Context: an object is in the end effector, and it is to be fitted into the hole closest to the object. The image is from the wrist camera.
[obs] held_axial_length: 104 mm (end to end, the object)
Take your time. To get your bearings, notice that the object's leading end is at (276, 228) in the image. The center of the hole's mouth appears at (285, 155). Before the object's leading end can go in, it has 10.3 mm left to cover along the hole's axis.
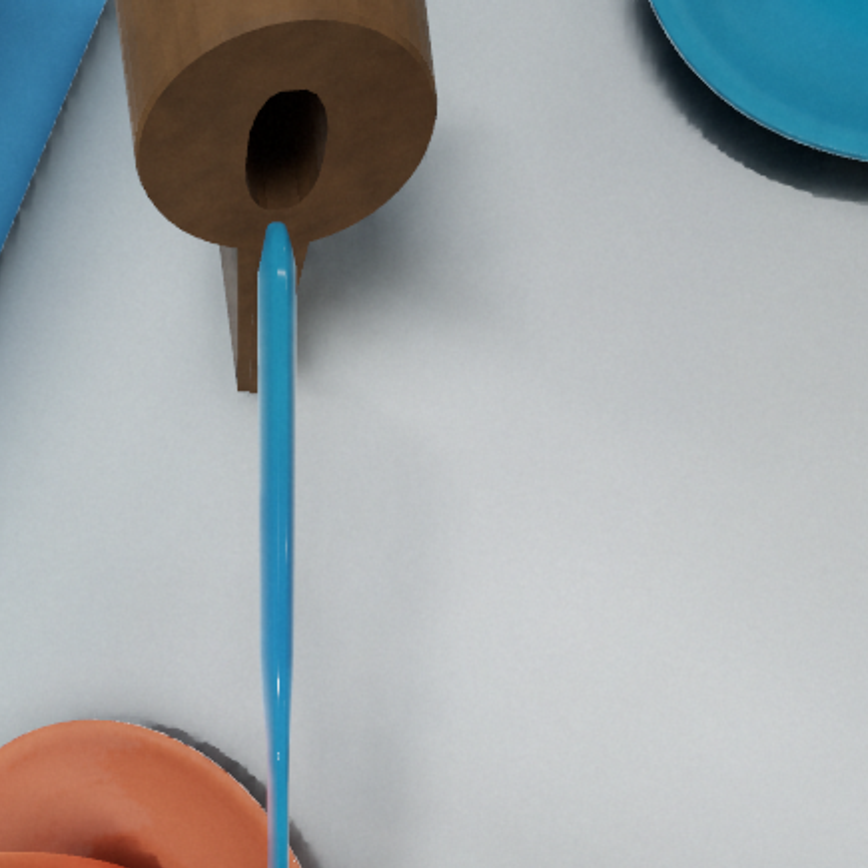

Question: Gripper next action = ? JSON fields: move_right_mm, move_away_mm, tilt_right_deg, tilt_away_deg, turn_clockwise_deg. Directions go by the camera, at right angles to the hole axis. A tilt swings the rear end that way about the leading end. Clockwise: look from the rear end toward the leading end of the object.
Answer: {"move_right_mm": 1.9, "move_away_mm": 4.5, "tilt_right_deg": 8, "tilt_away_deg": -9, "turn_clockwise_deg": 0}
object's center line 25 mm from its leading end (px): (276, 483)
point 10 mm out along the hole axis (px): (297, 248)
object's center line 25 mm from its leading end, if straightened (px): (306, 471)
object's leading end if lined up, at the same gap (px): (297, 251)
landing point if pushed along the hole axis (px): (263, 127)
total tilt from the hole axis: 12 degrees
